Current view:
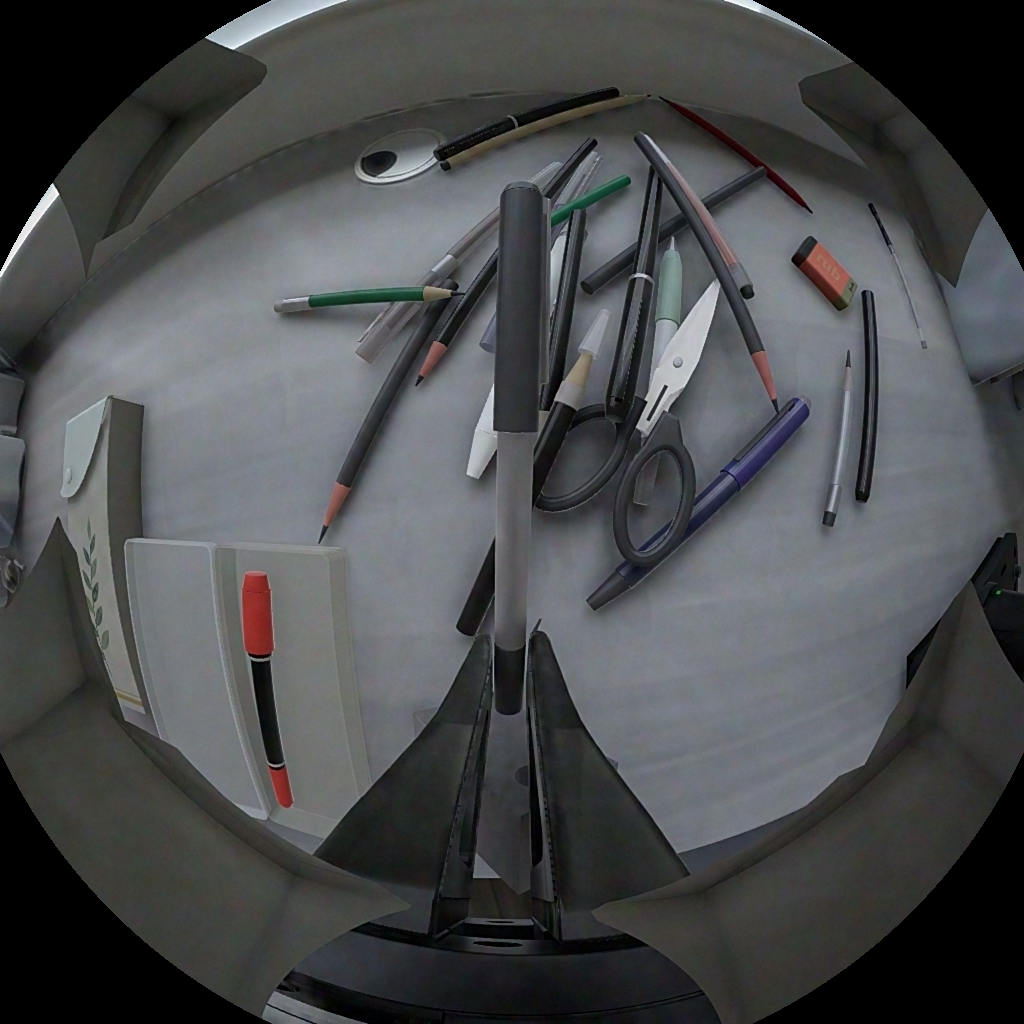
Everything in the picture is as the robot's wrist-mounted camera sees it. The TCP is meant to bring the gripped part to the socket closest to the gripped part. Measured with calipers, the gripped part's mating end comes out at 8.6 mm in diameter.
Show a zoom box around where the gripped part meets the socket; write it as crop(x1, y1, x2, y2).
crop(390, 530, 650, 790)
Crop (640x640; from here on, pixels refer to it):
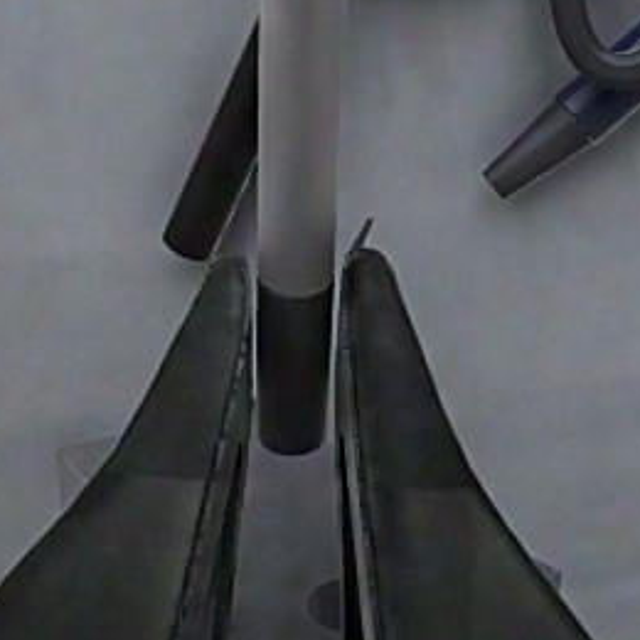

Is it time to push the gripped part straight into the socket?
Not yet. Swing the gripped part's back end 14 deg to the far side, pivoting on its leading end. Move the gripped part 7.8 mm right and 8.0 mm to the near side. Then slide it straight in.

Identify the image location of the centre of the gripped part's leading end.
(291, 433)

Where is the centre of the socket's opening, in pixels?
(353, 604)

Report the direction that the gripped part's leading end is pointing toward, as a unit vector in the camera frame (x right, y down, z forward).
[-0.02, 0.97, 0.25]

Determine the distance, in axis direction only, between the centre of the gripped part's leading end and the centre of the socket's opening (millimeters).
20.7 mm

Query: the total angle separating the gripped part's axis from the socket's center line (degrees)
14 deg
